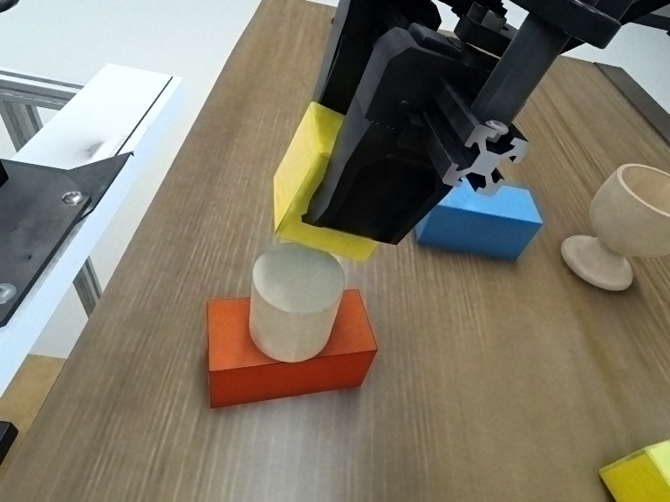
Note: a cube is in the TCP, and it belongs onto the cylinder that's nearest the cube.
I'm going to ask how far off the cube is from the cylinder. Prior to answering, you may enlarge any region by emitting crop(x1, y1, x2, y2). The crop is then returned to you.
crop(230, 160, 450, 380)
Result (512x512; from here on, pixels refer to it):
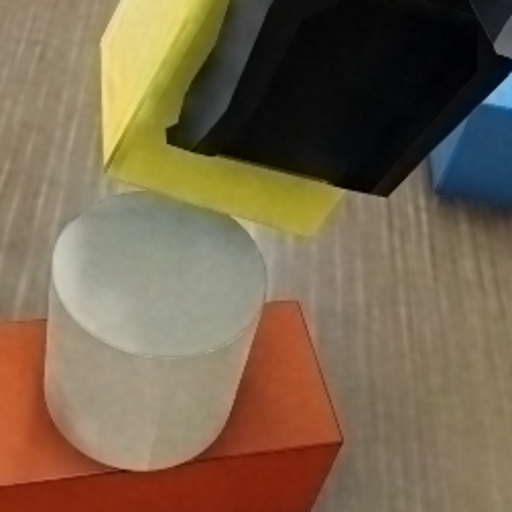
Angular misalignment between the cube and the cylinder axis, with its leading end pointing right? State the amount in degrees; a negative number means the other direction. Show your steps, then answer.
Leading end at x=201, y=138
10 mm back along its center line: x=235, y=82
If it were straight, that would be at x=212, y=81
The difference has a component of 22.4 px right
At about 7.8 px/mm, that's 22.4 / 7.8 = 2.9 mm
Its back end leans asin(2.9 / 10) = 17° that way, so its leading end points left
=> -17
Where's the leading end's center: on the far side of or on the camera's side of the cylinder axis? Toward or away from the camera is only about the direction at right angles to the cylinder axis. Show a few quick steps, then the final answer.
Leading end at x=201, y=138, cylinder at x=161, y=266
Gap along the axis ≈ 14.3 mm
Pushed straight on, it lands at x=186, y=209
Its miss has a component of 60.7 px away from the camera
Scale that way ≈ 5.28 px/mm
Offset = 60.7 / 5.28 = 11.5 mm
=> Far side
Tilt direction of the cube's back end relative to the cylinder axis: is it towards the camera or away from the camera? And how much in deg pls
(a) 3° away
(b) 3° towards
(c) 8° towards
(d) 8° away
d
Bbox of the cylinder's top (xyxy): [51, 188, 267, 357]
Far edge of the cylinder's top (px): x=177, y=190
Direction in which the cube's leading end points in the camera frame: [-0.46, 0.68, 0.57]
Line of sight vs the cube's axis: 57°
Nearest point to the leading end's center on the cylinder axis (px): x=175, y=195
